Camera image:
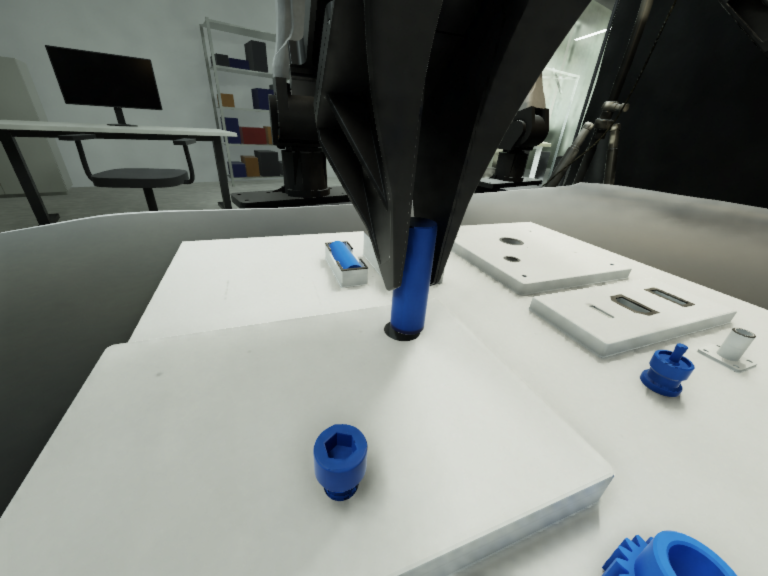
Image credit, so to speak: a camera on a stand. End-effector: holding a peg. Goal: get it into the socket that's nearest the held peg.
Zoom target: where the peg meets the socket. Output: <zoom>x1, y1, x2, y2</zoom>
<zoom>290, 190, 480, 380</zoom>
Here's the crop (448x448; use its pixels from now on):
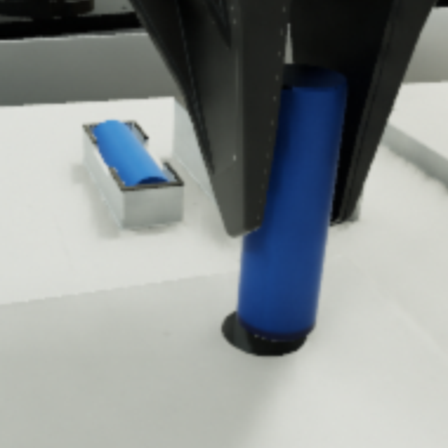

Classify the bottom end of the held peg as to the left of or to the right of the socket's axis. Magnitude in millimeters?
2.0 mm right

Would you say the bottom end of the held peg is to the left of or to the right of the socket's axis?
Right

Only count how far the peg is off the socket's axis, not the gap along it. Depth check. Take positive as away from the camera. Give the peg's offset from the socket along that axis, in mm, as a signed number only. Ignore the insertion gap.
+3.7
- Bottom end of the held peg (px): [275, 319]
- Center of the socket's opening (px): [264, 329]
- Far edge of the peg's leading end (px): [277, 298]
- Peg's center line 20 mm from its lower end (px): [285, 231]
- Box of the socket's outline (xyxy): [222, 306, 307, 356]
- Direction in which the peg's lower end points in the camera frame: [-0.06, 0.89, 0.46]
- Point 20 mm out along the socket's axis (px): [273, 240]

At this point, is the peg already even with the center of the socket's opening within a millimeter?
Yes
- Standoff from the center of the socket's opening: 0.3 mm
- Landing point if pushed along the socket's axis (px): [275, 320]
